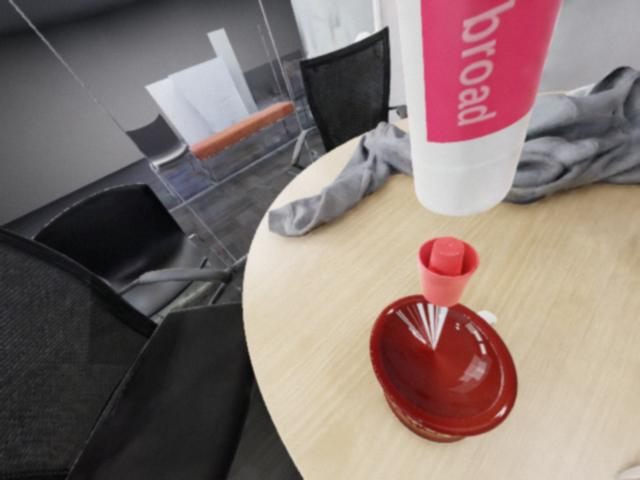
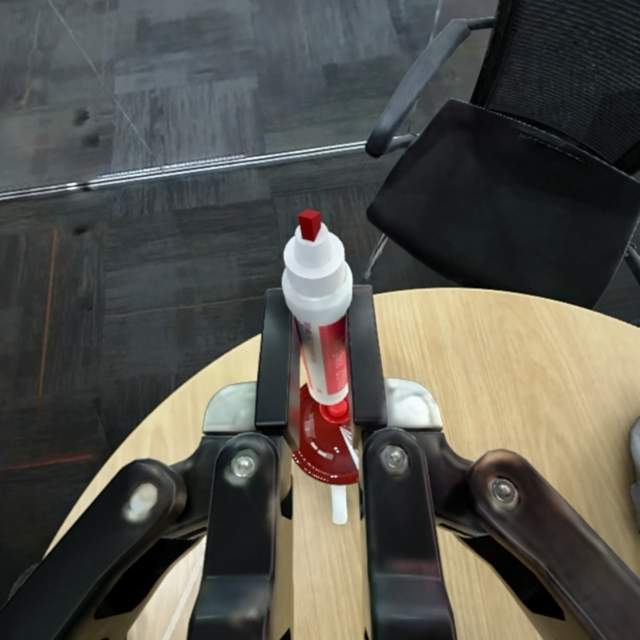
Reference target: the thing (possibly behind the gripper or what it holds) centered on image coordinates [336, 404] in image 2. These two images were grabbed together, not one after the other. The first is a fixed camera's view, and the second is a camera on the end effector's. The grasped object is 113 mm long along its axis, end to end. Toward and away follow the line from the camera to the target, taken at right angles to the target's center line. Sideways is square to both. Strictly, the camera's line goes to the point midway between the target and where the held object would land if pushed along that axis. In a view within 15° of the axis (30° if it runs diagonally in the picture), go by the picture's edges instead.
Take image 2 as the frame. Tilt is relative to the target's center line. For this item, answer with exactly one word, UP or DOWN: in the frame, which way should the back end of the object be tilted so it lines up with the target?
DOWN
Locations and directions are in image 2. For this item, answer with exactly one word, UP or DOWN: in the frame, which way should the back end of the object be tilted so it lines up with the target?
DOWN
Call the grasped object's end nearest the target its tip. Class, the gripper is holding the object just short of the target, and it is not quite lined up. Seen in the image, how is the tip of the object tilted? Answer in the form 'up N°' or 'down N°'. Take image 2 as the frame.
down 8°
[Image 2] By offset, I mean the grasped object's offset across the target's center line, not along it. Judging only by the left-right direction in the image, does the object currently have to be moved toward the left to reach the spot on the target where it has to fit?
No
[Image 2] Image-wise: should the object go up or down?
Down
